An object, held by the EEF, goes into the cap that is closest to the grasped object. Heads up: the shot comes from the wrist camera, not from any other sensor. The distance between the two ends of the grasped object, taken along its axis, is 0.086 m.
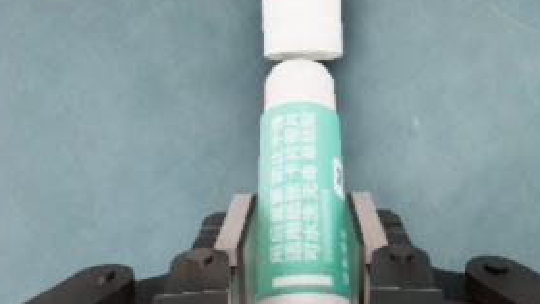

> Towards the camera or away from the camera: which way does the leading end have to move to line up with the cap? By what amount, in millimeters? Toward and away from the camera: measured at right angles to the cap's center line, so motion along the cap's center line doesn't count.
Unclear from this view: somewhere between 14.0 mm towards and 6.0 mm away. A closer look or another angle would help.
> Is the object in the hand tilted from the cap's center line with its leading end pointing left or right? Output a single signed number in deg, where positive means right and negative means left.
0
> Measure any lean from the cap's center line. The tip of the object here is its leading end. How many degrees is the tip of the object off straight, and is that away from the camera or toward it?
30°, away from the camera
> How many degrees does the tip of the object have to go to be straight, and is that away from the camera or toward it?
30°, toward the camera
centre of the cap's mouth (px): (303, 56)
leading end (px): (299, 76)
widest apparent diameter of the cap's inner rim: 67 px
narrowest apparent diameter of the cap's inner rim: 9 px
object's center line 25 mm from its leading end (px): (300, 145)
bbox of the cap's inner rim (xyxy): [270, 51, 336, 60]
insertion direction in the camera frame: [-0.03, -1.00, -0.02]
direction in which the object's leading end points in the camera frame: [-0.03, -0.88, 0.47]
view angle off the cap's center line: 83°
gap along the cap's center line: 6.6 mm
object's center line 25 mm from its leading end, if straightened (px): (301, 153)
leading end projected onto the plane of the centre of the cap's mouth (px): (298, 55)
